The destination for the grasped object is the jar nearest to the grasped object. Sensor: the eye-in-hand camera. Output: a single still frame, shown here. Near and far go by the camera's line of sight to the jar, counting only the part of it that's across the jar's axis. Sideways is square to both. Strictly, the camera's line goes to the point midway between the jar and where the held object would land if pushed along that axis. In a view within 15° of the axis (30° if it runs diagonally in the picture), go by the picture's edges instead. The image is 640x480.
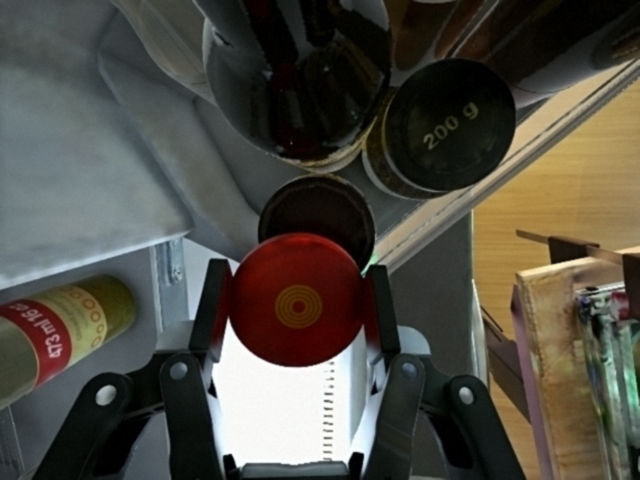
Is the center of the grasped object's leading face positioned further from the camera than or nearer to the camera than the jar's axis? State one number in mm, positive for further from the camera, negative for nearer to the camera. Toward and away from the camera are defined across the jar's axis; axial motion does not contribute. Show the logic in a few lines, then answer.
Leading end at (298, 297), jar at (313, 239)
Gap along the axis ≈ 13.7 mm
Pushed straight on, it lands at (302, 287)
Its miss has a component of 48.2 px further from the camera
Scale that way ≈ 1.84 px/mm
Offset = 48.2 / 1.84 = 26.2 mm
Final answer: 26.2
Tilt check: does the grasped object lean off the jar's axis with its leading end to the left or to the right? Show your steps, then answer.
Leading end at (298, 297)
10 mm back along its center line: (298, 306)
If it were straight, that would be at (294, 305)
The difference has a component of 3.9 px to the right
At about 2.22 px/mm, that's 3.9 / 2.22 = 1.8 mm
Its rear end leans asin(1.8 / 10) = 10° that way, so its leading end points to the left
Final answer: left
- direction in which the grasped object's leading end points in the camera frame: [-0.08, -0.21, 0.97]
